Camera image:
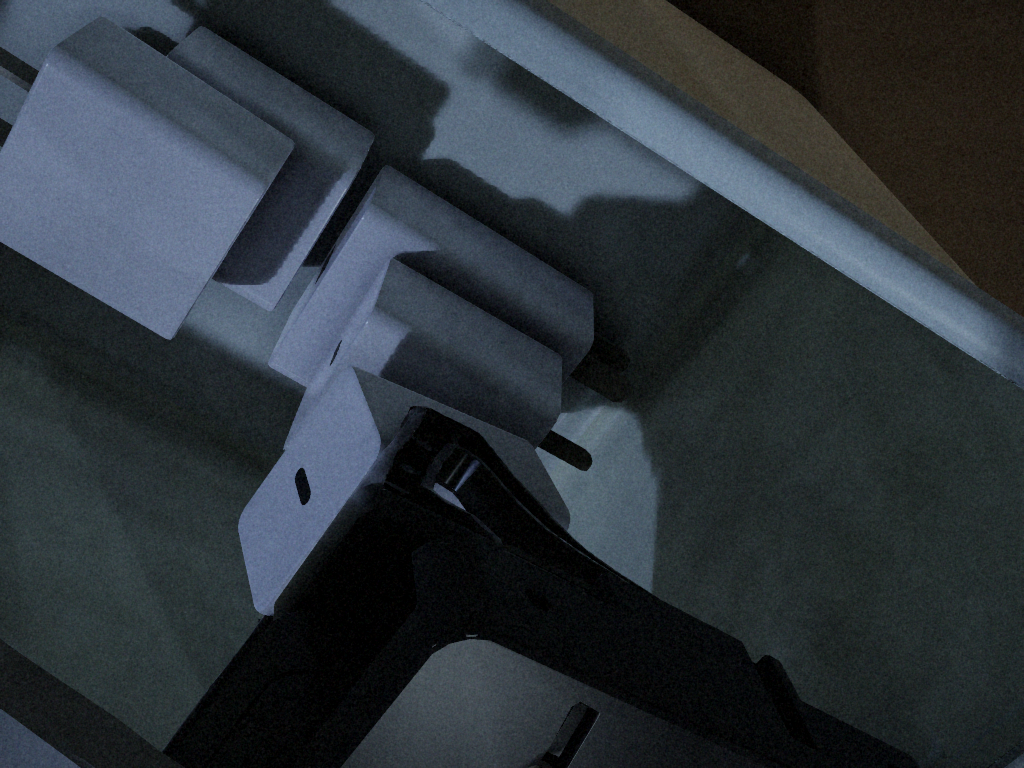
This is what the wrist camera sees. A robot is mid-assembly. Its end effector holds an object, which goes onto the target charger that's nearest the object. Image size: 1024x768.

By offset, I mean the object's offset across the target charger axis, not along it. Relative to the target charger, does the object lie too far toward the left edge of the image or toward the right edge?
It lies too far toward the left edge.
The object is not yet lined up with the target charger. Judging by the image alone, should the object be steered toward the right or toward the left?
Toward the right
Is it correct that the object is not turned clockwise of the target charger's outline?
No
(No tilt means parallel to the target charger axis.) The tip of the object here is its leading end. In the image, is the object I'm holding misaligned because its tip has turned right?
No
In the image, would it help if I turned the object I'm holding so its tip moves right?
Yes
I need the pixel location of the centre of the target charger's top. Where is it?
(418, 437)
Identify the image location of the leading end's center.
(385, 476)
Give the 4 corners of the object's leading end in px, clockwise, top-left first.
(346, 359), (526, 437), (417, 574), (235, 516)
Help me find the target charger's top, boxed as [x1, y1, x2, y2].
[280, 313, 560, 547]
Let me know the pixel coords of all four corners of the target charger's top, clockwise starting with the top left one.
(369, 313), (560, 421), (461, 547), (280, 453)
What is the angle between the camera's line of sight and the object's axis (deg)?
41.6°
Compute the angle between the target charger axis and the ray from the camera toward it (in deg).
34.6°
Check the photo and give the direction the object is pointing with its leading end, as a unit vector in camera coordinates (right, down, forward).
[-0.32, -0.56, 0.76]
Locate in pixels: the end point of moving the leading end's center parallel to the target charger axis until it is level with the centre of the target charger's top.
(395, 434)
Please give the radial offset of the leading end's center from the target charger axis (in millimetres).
4.5 mm
